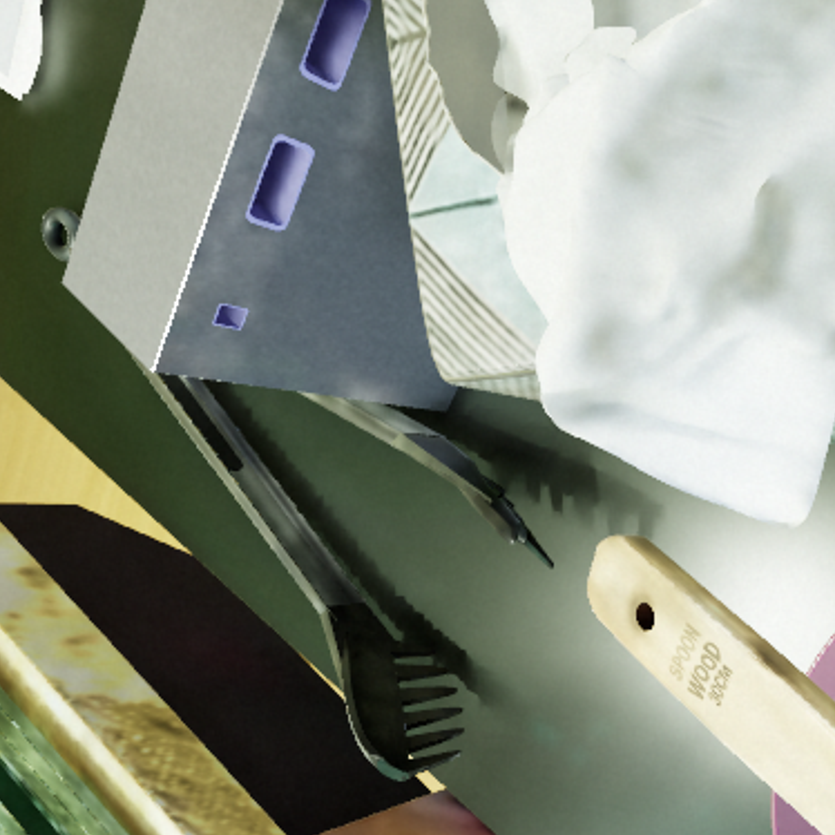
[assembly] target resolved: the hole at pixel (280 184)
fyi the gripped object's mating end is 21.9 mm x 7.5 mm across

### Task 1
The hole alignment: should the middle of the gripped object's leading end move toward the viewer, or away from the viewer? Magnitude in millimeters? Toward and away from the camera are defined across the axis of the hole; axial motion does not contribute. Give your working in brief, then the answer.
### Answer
Leading end at x=603, y=561, hole at x=280, y=184
Gap along the axis ≈ 156.8 mm
Pushed straight in, it lands at x=186, y=174
Its miss has a component of 62.9 px toward the viewer
Scale that way ≈ 4.5 px/mm
Offset = 62.9 / 4.5 = 14.0 mm
=> 14.0 mm away

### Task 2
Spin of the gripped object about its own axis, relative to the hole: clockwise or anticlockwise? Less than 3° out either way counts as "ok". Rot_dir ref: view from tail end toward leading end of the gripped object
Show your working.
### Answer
Across its leading end, its midline runs from x=597, y=585 to x=611, y=536
Matched to the hole, that would run from x=593, y=586 to x=615, y=536
So it's rolled about 9° anticlockwise
=> Anticlockwise

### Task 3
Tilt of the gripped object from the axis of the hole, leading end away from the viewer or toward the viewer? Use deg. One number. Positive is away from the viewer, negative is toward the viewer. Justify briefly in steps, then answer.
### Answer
If it were straight, the gripped object would be seen about 61° from end-on
It's seen about 46° from end-on
Its tail end leans 61 - 46 = 15° toward the viewer, so its leading end points away from the viewer
=> 15

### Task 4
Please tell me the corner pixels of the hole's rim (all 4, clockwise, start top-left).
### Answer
x=276, y=138, x=312, y=153, x=283, y=227, x=247, y=216

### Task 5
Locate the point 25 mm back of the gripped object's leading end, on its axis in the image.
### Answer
x=670, y=622

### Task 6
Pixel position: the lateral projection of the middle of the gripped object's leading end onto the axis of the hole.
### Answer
x=672, y=537

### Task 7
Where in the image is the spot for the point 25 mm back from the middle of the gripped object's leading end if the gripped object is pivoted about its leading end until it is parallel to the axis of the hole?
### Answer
x=681, y=633
